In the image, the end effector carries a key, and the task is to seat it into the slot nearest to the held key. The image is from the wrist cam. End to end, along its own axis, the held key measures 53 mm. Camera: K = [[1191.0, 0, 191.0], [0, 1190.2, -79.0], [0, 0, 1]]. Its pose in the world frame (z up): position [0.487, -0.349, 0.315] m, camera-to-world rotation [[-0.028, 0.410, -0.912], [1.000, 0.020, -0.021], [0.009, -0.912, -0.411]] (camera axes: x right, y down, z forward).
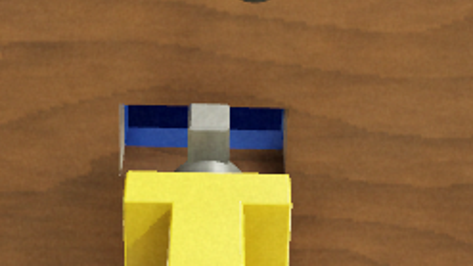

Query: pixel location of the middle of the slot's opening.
(203, 142)

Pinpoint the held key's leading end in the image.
(208, 165)

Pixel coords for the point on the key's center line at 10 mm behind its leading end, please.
(207, 235)

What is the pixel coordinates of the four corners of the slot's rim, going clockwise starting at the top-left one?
(120, 105), (287, 109), (284, 179), (121, 175)

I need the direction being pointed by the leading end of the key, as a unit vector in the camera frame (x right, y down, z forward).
[0.02, -0.48, 0.88]

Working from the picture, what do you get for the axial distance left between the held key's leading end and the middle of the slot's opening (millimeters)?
7 mm

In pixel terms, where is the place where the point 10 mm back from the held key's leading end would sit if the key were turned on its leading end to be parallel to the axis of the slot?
(206, 227)

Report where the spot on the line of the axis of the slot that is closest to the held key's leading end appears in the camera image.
(201, 183)

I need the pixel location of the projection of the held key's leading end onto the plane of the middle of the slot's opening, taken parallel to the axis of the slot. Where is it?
(209, 126)

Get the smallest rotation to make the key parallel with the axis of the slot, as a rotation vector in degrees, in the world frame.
[0, -6, 0]

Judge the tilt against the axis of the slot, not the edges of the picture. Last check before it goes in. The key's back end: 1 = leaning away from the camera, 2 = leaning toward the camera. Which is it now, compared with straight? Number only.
1

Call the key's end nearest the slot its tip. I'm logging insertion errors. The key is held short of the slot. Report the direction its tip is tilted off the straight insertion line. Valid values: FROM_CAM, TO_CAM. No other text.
TO_CAM

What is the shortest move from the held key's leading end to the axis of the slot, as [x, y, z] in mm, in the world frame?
[0.0, -0.6, -2.1]

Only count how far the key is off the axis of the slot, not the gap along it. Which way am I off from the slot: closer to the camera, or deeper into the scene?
Closer to the camera.

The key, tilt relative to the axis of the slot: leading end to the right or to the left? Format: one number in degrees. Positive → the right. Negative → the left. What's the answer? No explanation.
0

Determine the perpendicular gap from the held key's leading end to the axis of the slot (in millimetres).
2 mm
